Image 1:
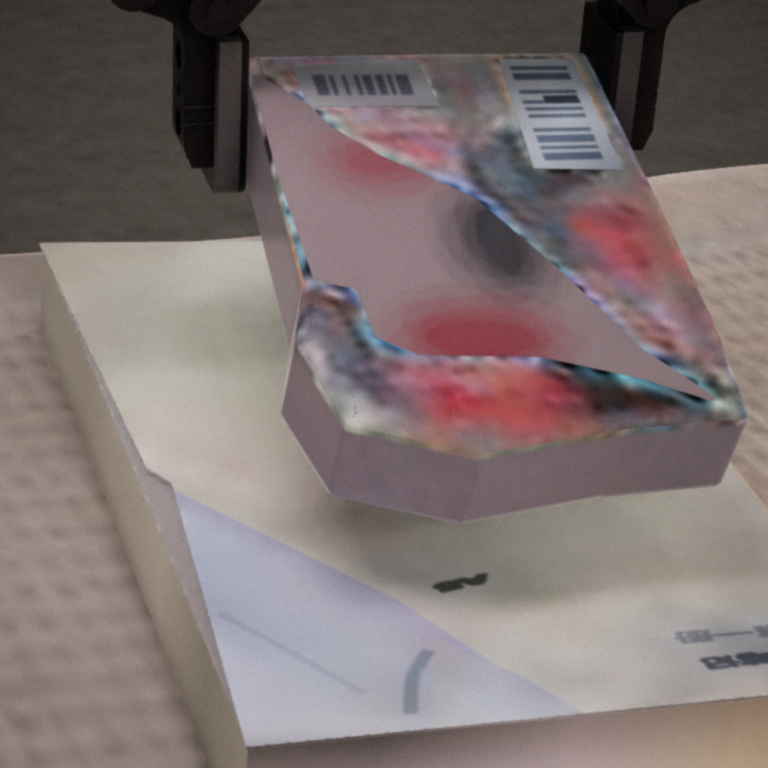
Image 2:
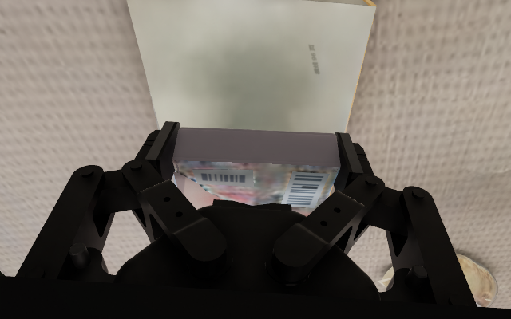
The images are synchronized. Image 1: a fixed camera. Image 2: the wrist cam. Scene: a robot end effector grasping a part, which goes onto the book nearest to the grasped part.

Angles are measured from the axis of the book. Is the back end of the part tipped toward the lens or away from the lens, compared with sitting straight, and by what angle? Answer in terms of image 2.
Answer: Away from the lens, 17°
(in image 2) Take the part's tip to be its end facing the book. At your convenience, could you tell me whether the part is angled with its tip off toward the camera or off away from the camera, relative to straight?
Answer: Toward
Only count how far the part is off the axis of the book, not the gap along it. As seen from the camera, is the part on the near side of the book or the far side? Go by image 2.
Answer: far
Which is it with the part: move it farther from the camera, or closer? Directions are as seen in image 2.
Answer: Move it closer to the camera, 9.1 mm.
